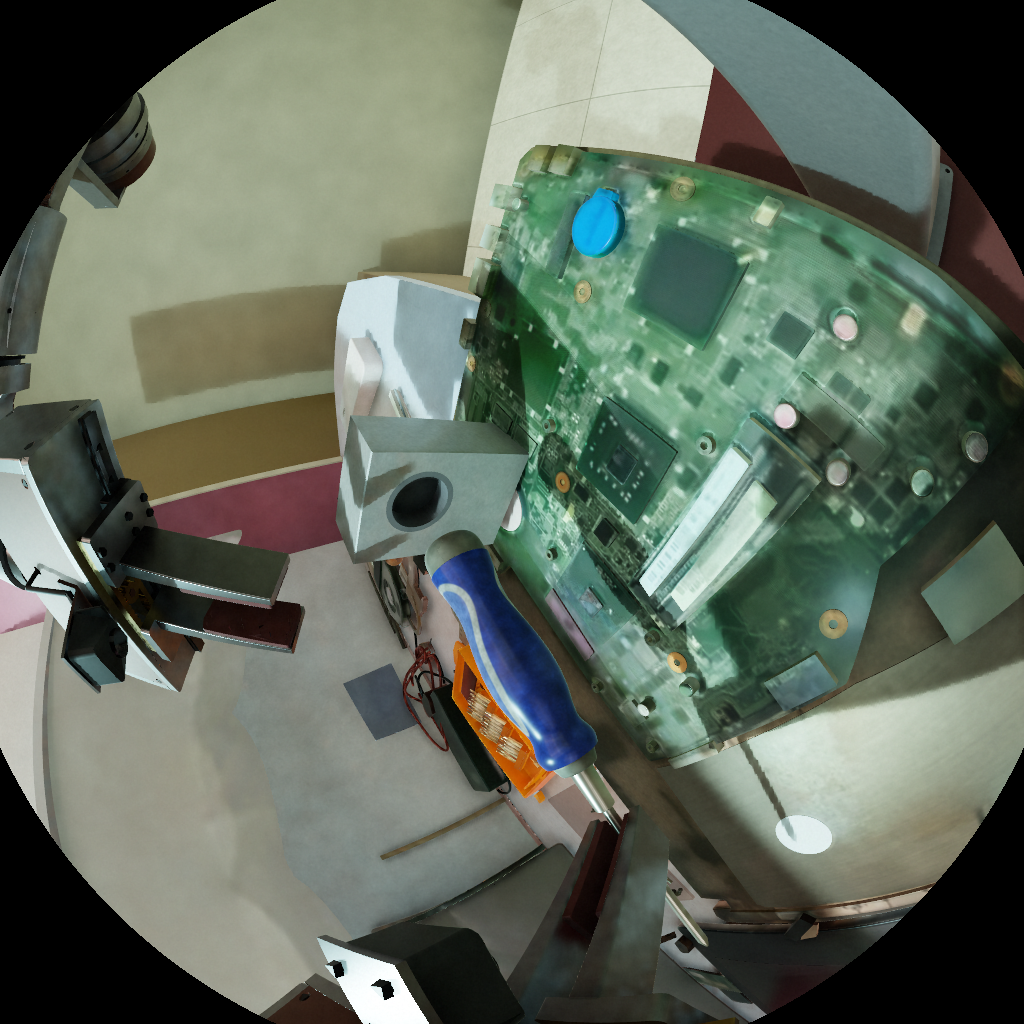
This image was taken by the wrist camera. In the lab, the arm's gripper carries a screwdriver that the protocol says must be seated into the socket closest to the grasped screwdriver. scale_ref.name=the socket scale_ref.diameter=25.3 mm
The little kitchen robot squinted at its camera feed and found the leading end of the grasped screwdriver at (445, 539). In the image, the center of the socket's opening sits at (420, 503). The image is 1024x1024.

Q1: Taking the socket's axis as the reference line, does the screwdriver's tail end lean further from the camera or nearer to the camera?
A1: Further

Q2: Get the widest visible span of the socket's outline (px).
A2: 61

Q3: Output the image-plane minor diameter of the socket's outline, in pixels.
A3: 44

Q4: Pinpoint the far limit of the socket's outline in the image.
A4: (432, 520)

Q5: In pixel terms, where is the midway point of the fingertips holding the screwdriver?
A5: (629, 834)

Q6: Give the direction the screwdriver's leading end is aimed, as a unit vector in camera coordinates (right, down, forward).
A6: [-0.50, -0.78, 0.39]

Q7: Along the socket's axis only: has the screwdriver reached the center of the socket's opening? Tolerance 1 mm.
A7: No

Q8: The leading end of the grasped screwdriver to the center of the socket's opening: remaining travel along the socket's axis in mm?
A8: 23.4 mm
